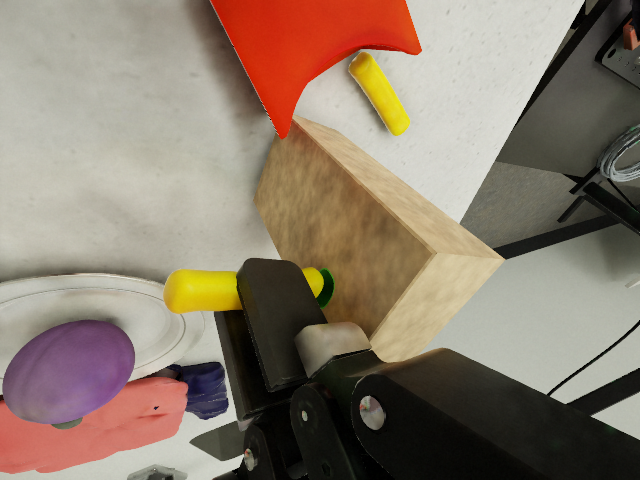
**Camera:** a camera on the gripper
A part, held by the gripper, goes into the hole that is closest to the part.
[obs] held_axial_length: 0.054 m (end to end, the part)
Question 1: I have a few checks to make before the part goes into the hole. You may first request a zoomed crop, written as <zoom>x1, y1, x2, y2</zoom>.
<zoom>190, 190, 400, 400</zoom>
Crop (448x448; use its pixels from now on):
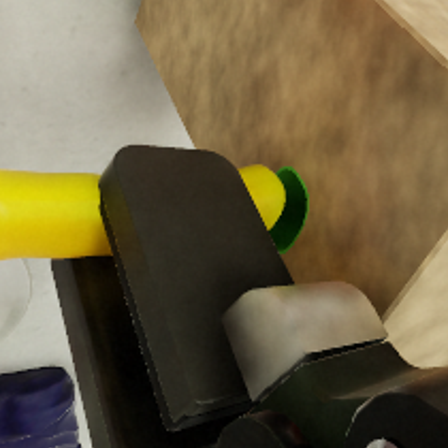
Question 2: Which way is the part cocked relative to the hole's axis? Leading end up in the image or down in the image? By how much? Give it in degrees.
Up, 3 degrees
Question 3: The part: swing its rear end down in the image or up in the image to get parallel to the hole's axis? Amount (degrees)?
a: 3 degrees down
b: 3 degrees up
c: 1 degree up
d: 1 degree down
b
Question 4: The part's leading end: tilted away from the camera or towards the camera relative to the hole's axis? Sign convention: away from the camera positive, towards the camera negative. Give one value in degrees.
11
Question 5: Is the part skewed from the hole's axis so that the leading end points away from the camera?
Yes
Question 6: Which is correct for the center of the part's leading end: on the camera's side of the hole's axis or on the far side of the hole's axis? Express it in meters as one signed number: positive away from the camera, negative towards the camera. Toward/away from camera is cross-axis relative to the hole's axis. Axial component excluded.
0.004
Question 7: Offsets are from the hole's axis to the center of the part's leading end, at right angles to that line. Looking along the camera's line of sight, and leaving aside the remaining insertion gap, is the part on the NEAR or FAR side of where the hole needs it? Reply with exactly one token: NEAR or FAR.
FAR
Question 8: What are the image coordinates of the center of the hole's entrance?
(282, 210)
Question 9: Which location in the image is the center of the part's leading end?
(267, 201)
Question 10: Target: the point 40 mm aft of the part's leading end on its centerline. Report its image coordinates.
(62, 213)
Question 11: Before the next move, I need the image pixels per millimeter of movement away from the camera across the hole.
3.2
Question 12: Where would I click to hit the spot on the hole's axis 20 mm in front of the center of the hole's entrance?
(182, 211)
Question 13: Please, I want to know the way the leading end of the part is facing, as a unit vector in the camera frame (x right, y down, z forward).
[0.70, 0.07, 0.71]
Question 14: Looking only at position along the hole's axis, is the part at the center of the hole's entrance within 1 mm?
Yes
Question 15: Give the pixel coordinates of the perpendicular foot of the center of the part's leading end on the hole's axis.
(278, 210)
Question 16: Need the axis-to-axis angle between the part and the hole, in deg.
11 degrees
